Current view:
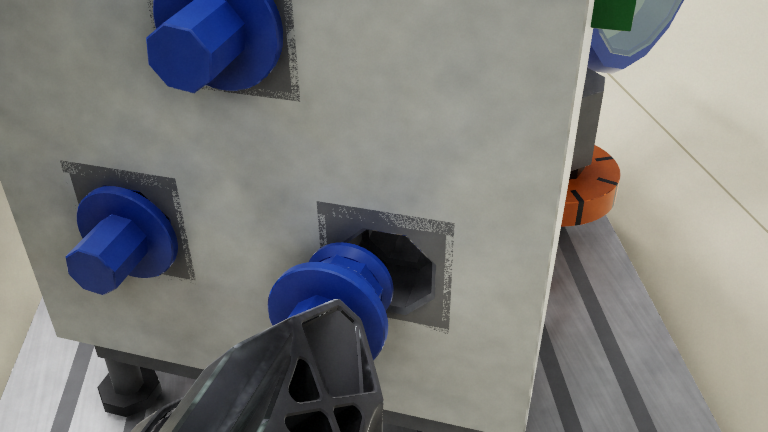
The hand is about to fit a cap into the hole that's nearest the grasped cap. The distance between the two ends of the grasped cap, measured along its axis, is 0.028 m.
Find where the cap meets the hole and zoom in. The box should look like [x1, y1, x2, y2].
[240, 130, 500, 390]
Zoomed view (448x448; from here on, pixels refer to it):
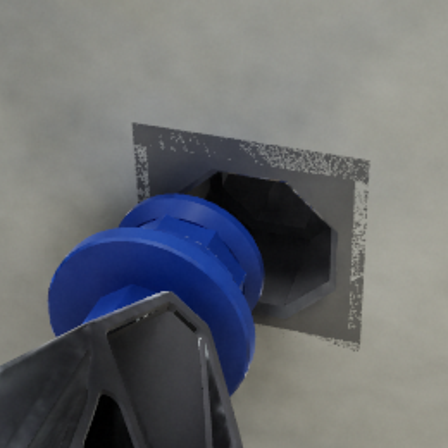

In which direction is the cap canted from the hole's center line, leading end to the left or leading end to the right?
Right

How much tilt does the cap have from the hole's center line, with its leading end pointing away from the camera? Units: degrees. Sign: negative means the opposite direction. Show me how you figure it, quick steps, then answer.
If it were straight, the cap would be seen about 44° from end-on
It's seen about 39° from end-on
Its tail end leans 44 - 39 = 5° nearer to the camera, so its leading end points further from the camera
So: 5

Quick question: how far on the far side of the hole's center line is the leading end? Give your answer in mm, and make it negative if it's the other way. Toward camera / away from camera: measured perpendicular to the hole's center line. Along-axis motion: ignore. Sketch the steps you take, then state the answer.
Leading end at [195, 252], hole at [250, 246]
Gap along the axis ≈ 2.5 mm
Pushed straight in, it lands at [201, 239]
Its miss has a component of 14.7 px further from the camera
Scale that way ≈ 6.29 px/mm
Offset = 14.7 / 6.29 = 2.3 mm
So: 2.3

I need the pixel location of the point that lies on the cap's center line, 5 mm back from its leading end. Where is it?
[180, 276]
